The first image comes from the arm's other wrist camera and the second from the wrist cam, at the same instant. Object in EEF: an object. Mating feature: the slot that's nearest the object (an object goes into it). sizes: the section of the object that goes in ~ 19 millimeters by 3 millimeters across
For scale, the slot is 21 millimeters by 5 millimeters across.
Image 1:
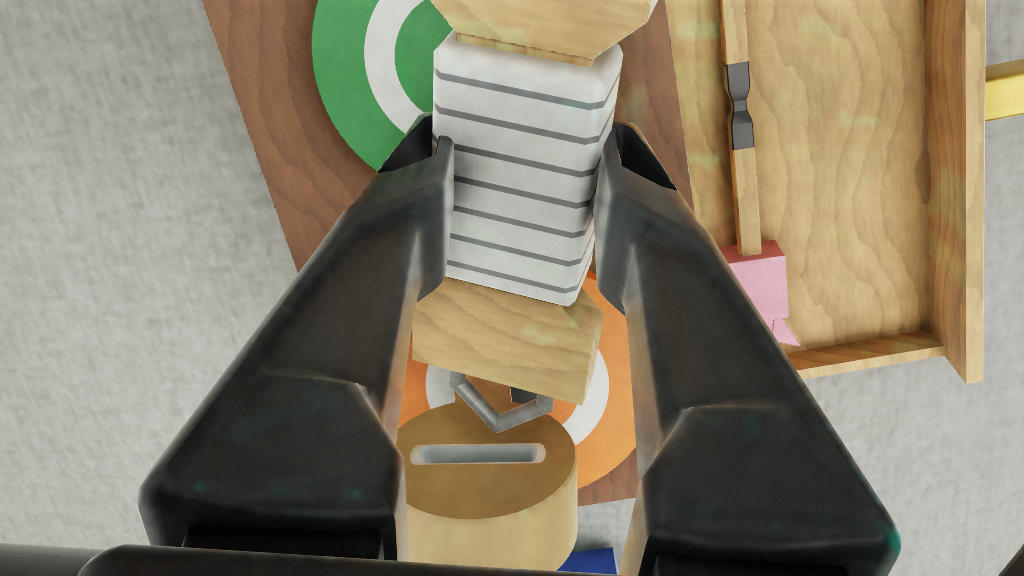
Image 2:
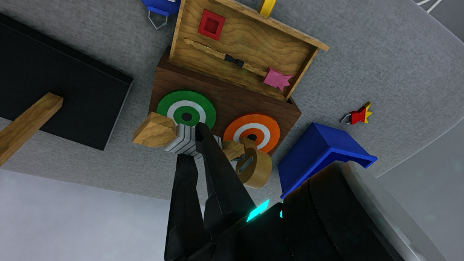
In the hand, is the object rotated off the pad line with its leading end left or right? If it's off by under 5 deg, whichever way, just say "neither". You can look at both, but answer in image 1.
neither
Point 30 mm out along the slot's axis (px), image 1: (468, 304)
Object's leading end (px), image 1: (497, 429)

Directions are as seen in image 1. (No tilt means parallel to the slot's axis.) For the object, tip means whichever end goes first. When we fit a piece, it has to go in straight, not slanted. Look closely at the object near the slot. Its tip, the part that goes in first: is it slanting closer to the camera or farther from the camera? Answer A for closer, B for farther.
B

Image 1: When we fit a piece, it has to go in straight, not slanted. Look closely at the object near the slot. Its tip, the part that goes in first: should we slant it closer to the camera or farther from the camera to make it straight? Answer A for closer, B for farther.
A

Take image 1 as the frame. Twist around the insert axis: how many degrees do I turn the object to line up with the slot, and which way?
16°, counterclockwise

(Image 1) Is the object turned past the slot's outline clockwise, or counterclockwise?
clockwise
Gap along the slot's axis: 2 mm
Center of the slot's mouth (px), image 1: (477, 453)
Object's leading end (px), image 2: (244, 158)
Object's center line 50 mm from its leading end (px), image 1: (517, 198)
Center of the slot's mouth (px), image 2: (245, 165)

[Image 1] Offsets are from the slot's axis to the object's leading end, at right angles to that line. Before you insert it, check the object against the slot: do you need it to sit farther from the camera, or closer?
Closer

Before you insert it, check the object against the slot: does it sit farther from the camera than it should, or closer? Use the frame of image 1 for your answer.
Farther
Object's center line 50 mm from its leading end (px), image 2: (199, 145)

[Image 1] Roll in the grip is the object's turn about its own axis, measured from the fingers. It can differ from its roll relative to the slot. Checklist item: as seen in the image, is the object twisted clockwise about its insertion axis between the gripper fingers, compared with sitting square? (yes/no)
Yes

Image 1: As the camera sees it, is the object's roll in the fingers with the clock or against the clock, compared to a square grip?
with the clock
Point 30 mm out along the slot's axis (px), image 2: (217, 154)
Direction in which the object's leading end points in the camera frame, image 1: [-0.07, 0.77, 0.63]
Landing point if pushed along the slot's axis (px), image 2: (246, 159)
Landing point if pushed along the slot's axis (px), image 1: (497, 439)
